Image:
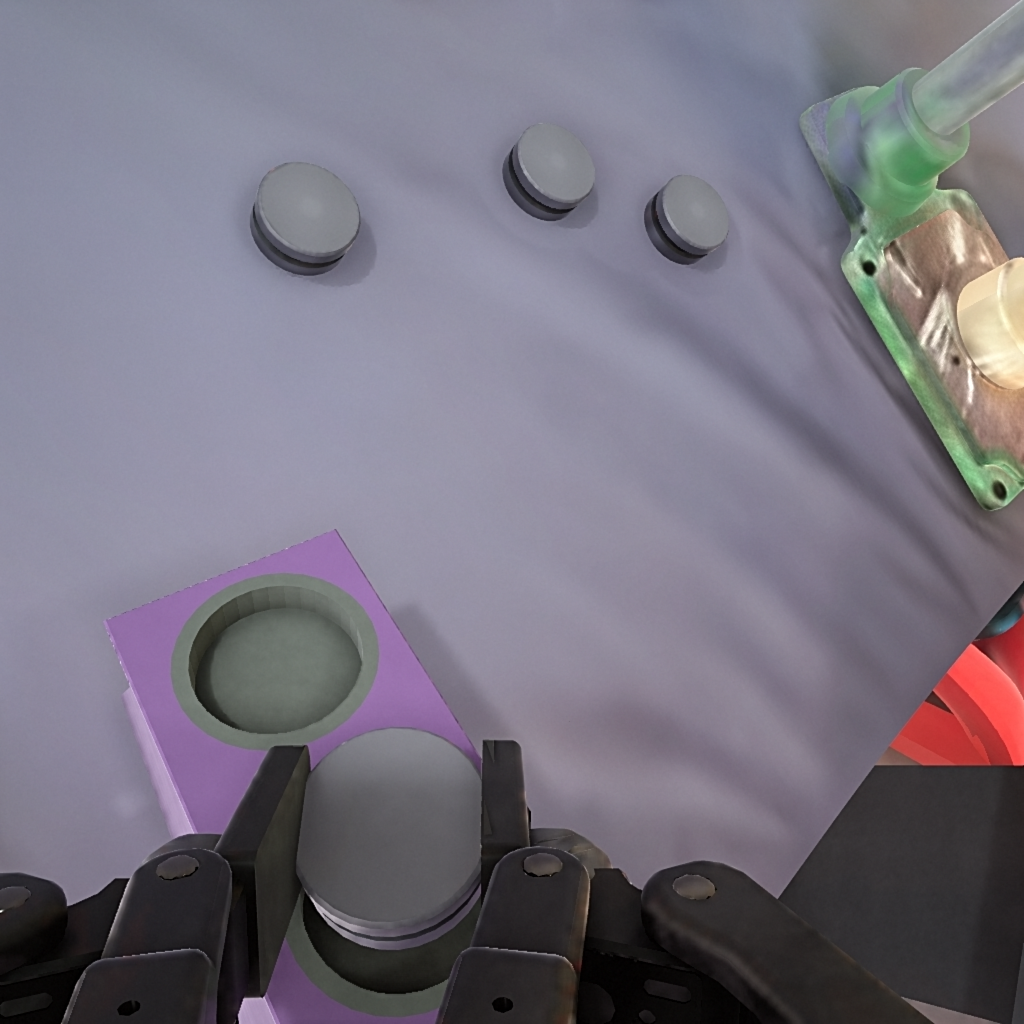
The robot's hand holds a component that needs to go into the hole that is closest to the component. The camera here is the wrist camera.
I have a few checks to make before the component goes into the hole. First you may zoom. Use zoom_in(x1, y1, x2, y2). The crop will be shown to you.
zoom_in(240, 674, 590, 1024)
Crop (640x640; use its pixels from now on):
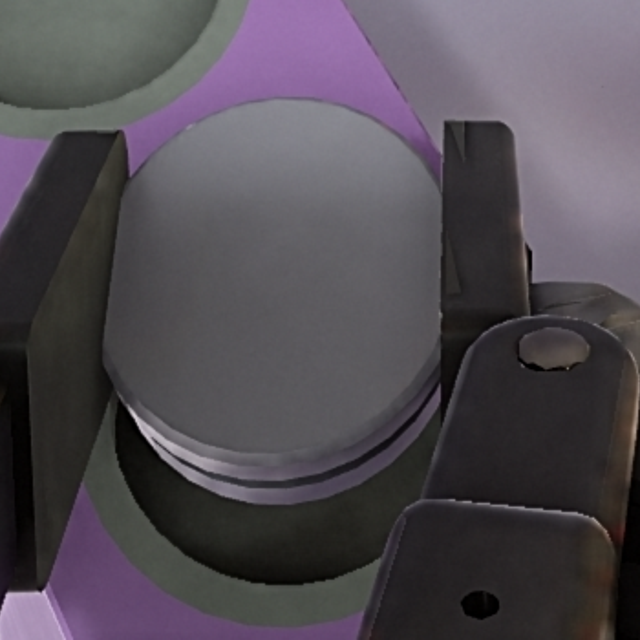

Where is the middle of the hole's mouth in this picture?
[294, 386]

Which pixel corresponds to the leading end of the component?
[290, 324]

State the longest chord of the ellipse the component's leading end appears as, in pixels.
356 px

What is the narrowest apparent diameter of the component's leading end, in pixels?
330 px

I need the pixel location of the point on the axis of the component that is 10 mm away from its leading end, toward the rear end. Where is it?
[282, 288]

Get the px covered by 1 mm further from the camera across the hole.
9.9

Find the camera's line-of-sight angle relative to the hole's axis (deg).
17°

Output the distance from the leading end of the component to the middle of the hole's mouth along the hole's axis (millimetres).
14.2 mm

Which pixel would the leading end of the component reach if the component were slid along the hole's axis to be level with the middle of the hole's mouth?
[287, 370]

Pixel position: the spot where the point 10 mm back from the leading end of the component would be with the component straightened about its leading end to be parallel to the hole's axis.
[293, 287]

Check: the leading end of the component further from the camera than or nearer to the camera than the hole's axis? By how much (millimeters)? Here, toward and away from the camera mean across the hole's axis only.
Further, 1.6 mm

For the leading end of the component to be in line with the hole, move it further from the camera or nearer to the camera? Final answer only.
Nearer
